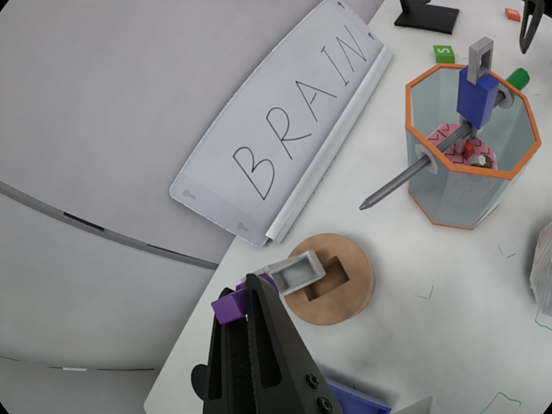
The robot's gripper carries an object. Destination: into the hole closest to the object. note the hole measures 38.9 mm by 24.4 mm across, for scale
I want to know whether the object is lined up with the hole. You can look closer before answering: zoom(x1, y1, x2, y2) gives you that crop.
zoom(140, 140, 400, 400)
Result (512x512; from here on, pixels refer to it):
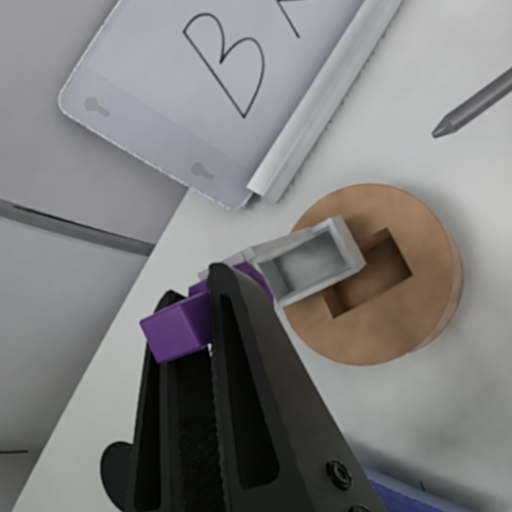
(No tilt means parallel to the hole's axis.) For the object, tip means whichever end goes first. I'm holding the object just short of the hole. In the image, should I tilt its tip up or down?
Down
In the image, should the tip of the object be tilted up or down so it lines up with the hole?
down
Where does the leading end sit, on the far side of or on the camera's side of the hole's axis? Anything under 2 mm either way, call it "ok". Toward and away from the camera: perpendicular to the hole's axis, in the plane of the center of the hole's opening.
Far side
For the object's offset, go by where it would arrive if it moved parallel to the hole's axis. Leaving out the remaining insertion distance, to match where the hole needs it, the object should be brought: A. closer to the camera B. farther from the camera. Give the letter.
A
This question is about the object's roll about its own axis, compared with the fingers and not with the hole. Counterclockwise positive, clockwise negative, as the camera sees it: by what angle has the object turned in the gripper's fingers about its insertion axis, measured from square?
-5°
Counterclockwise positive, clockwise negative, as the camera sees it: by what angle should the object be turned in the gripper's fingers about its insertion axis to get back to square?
5°
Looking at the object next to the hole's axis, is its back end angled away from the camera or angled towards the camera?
Towards
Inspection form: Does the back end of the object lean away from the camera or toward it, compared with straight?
The back end leans 11° toward the camera.
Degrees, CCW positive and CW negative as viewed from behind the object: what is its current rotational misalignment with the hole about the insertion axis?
-3°
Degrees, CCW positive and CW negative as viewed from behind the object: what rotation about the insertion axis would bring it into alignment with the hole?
3°
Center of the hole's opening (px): [360, 273]
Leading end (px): [314, 259]
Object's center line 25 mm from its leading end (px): [294, 270]
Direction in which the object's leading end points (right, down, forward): [0.39, 0.10, 0.92]
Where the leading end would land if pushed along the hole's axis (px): [323, 261]
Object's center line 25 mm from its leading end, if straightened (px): [287, 251]
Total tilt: 18°
